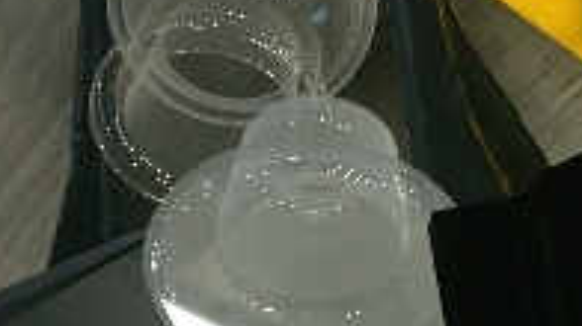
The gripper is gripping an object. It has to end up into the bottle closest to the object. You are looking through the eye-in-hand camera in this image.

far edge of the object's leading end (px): (305, 216)
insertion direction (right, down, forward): [0.07, -0.49, 0.87]
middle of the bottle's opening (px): (208, 127)
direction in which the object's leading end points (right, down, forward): [0.05, -0.50, 0.86]
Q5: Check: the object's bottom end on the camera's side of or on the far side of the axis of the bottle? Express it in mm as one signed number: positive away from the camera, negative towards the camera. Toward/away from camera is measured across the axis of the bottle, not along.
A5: 1
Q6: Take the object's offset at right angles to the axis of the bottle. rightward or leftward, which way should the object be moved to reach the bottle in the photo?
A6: leftward
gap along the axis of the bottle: 2 mm
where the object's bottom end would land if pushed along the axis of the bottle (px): (319, 150)
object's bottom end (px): (318, 158)
